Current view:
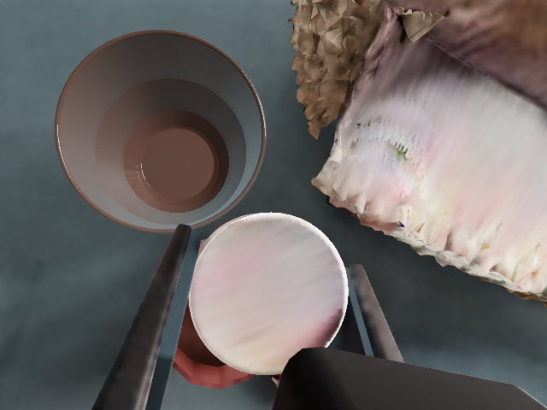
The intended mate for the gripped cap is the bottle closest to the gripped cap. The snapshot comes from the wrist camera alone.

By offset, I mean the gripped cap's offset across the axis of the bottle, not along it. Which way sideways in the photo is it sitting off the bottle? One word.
right

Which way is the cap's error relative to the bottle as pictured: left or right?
Right

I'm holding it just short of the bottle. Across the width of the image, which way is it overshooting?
To the right.

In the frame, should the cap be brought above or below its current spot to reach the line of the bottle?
Below
